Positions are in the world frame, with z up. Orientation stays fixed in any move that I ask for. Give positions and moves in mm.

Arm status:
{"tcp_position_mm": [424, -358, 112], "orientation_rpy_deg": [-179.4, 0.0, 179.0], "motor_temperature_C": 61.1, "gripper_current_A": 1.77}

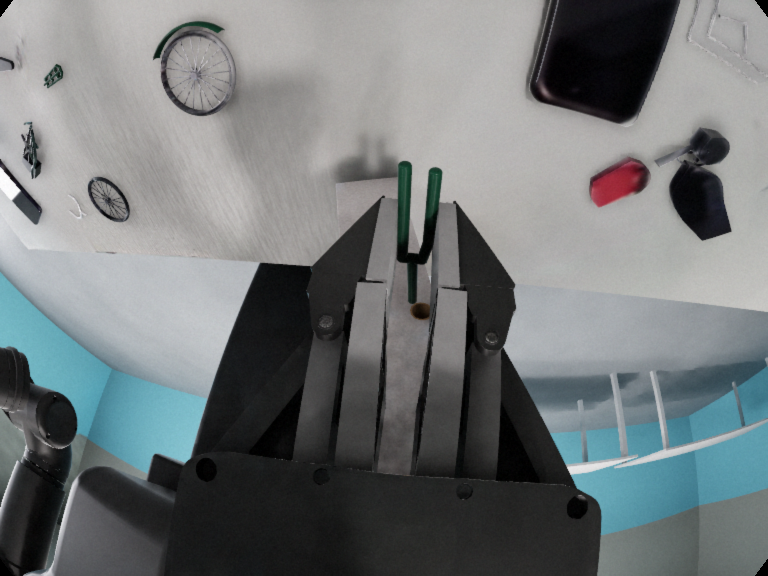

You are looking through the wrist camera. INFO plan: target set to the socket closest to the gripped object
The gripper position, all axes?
[424, -358, 112]
